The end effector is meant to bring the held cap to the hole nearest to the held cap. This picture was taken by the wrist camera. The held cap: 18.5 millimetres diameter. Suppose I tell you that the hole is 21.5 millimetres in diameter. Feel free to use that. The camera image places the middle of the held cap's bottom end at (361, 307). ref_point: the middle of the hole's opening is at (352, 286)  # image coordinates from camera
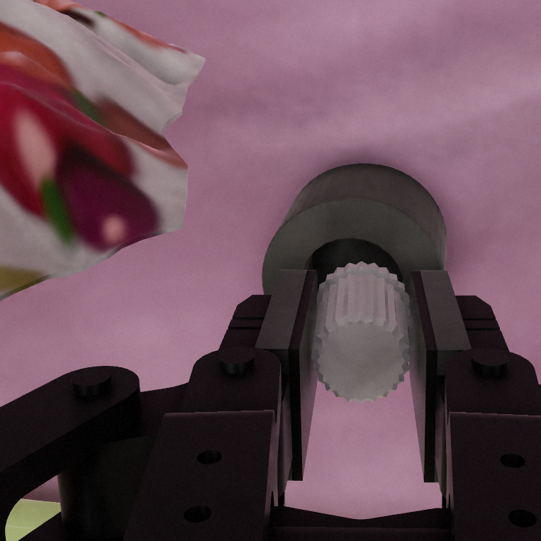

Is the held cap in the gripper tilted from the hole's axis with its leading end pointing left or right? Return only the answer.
Left
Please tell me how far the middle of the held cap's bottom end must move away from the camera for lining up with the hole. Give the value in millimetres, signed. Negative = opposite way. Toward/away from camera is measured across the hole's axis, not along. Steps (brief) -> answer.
Leading end at (361, 307), hole at (352, 286)
Gap along the axis ≈ 13.3 mm
Pushed straight in, it lands at (369, 278)
Its miss has a component of 12.0 px toward the camera
Scale that way ≈ 4.36 px/mm
Offset = 12.0 / 4.36 = 2.8 mm
Final answer: +2.8
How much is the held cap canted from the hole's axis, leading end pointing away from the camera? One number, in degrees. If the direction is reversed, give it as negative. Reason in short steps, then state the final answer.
Leading end at (361, 307)
20 mm back along its center line: (360, 352)
If it were straight, that would be at (348, 359)
The difference has a component of 9.8 px toward the camera
At about 5.18 px/mm, that's 9.8 / 5.18 = 1.9 mm
Its back end leans asin(1.9 / 20) = 5° that way, so its leading end points away from the camera
Final answer: +5
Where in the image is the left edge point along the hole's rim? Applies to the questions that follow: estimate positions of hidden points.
(301, 272)
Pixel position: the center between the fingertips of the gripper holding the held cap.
(364, 333)
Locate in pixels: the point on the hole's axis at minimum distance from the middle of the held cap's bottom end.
(343, 315)
